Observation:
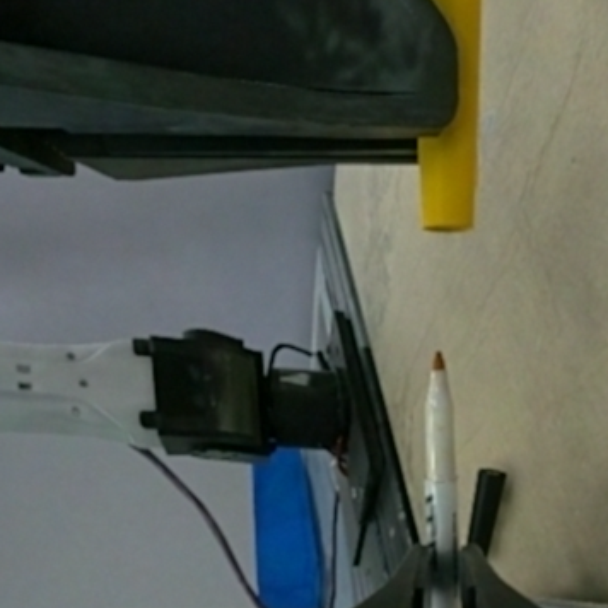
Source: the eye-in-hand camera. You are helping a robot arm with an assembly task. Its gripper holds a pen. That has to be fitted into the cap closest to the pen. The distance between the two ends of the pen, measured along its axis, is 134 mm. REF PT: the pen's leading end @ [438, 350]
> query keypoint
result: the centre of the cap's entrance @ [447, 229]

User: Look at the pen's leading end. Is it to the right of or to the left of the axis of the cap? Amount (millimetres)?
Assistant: 2.3 mm left
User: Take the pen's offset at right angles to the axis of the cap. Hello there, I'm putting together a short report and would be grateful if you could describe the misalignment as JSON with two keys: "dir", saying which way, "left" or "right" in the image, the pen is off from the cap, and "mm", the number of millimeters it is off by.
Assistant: {"dir": "left", "mm": 2.3}
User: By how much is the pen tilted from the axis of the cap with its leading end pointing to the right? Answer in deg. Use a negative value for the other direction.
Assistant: -0.8
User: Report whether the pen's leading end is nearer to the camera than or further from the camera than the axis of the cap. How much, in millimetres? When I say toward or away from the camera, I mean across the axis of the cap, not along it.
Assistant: Unclear from this view: probably between 13.0 mm further and 23.0 mm further. I'd look again from closer, or from another side.
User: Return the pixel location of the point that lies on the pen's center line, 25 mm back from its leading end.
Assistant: [441, 446]
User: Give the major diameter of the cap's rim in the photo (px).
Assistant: 45
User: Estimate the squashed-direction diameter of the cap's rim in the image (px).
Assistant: 7
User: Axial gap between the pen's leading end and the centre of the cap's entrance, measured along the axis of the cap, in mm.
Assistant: 23.9 mm
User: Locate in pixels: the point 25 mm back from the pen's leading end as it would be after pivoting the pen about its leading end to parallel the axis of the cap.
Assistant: [439, 448]
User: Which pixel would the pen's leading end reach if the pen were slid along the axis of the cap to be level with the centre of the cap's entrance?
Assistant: [437, 238]
